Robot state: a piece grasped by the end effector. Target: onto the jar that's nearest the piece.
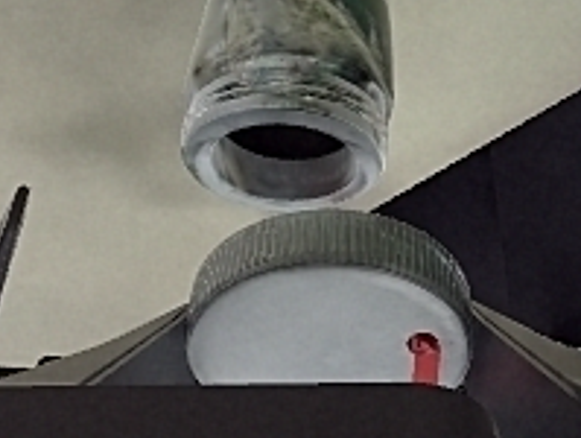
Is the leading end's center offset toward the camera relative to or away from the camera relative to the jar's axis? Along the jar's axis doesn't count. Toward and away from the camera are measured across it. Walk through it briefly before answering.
Leading end at (331, 300), jar at (283, 164)
Gap along the axis ≈ 28.1 mm
Pushed straight on, it lands at (338, 162)
Its miss has a component of 5.6 px toward the camera
Scale that way ≈ 2.34 px/mm
Offset = 5.6 / 2.34 = 2.4 mm
Answer: toward
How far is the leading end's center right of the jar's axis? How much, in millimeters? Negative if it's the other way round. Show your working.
Leading end at (331, 300), jar at (283, 164)
Gap along the axis ≈ 28.1 mm
Pushed straight on, it lands at (338, 162)
Its miss has a component of 54.2 px right
Scale that way ≈ 4.54 px/mm
Offset = 54.2 / 4.54 = 11.9 mm
Answer: 11.9
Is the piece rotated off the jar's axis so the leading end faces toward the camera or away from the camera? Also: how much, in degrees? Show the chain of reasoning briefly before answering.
If it were straight, the piece would be seen about 70° from end-on
It's seen about 57° from end-on
Its back end leans 70 - 57 = 13° toward the camera, so its leading end points away from the camera
Answer: 13° away
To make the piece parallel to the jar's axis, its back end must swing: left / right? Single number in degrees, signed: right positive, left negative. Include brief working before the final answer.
Leading end at (331, 300)
10 mm back along its center line: (329, 353)
If it were straight, that would be at (328, 359)
The difference has a component of 0.3 px right
At about 5.57 px/mm, that's 0.3 / 5.57 = 0.1 mm
Its back end leans asin(0.1 / 10) = 1° that way, so its leading end points left
Answer: -1
